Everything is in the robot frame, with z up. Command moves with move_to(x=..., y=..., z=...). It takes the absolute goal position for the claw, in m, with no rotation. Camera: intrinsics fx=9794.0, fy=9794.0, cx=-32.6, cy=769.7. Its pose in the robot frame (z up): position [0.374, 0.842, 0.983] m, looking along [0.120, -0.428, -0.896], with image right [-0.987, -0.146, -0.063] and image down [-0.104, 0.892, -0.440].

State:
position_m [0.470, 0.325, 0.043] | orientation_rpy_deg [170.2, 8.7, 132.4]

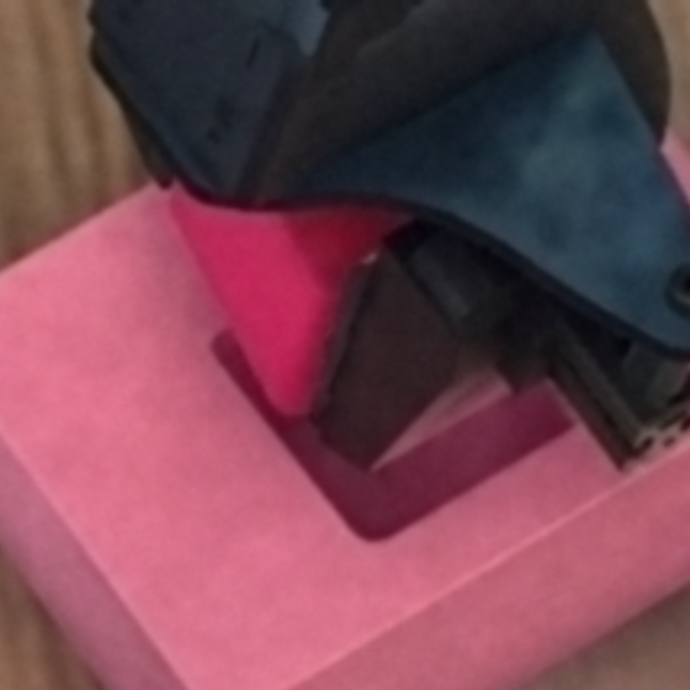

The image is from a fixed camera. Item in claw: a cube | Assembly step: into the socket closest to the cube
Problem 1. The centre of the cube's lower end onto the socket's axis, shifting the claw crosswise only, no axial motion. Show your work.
Now at [0.470, 0.325, 0.043]
Move by [-0.009, 0.010, 0.000]
x: 0.470 - 0.009 = 0.461
y: 0.325 + 0.010 = 0.335
z: 0.043 + 0.000 = 0.043
So: move_to(x=0.461, y=0.335, z=0.043)
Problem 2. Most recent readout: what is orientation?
[170.2, 8.7, 132.4]
